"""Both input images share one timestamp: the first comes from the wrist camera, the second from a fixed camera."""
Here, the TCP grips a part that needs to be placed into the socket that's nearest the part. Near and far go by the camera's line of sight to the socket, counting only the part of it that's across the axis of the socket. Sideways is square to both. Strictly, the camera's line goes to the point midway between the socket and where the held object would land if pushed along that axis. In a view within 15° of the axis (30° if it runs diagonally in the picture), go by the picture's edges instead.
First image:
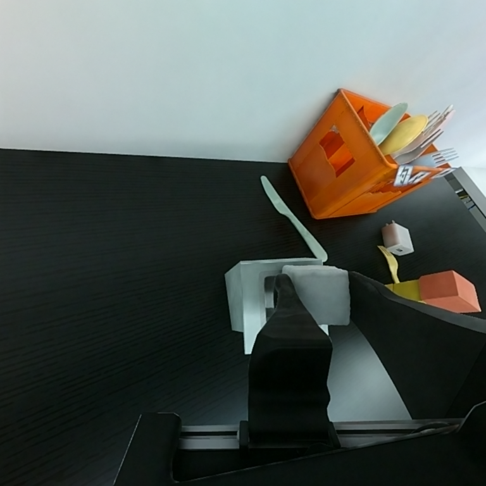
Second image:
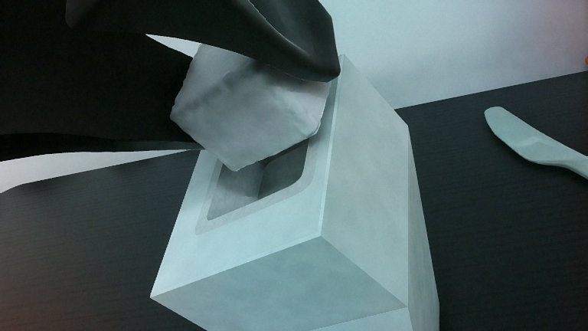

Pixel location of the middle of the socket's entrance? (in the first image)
(289, 299)

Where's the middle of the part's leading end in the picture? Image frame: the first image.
(304, 287)

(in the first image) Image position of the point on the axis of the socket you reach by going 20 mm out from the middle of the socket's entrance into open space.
(298, 308)

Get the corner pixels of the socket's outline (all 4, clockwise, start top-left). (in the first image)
(263, 276), (313, 273), (316, 323), (266, 326)

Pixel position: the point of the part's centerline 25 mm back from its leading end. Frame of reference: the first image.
(319, 295)

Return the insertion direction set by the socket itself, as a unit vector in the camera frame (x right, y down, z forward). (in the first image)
[-0.01, 0.06, 1.00]

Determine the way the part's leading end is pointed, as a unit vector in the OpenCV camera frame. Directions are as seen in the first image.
[0.01, 0.07, 1.00]

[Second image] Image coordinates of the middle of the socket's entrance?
(261, 154)

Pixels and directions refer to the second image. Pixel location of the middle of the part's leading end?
(288, 115)

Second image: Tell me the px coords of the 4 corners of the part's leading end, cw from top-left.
(260, 99), (342, 53), (324, 136), (234, 177)

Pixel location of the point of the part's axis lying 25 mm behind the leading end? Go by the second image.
(225, 56)

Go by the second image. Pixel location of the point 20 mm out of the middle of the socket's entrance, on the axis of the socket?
(211, 111)

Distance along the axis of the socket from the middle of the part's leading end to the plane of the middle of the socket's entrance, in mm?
2 mm

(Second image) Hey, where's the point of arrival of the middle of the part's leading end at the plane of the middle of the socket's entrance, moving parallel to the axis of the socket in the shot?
(293, 120)

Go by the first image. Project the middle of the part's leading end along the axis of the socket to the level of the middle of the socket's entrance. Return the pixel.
(303, 287)

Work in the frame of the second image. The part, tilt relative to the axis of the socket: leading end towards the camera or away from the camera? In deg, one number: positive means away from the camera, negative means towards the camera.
-1

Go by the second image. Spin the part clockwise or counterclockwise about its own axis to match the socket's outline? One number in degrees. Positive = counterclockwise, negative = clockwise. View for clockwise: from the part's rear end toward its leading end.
3

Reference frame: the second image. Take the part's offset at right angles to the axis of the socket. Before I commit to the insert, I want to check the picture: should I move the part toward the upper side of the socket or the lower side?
Move it toward the lower side in the picture.

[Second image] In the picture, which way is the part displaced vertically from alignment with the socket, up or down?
Up
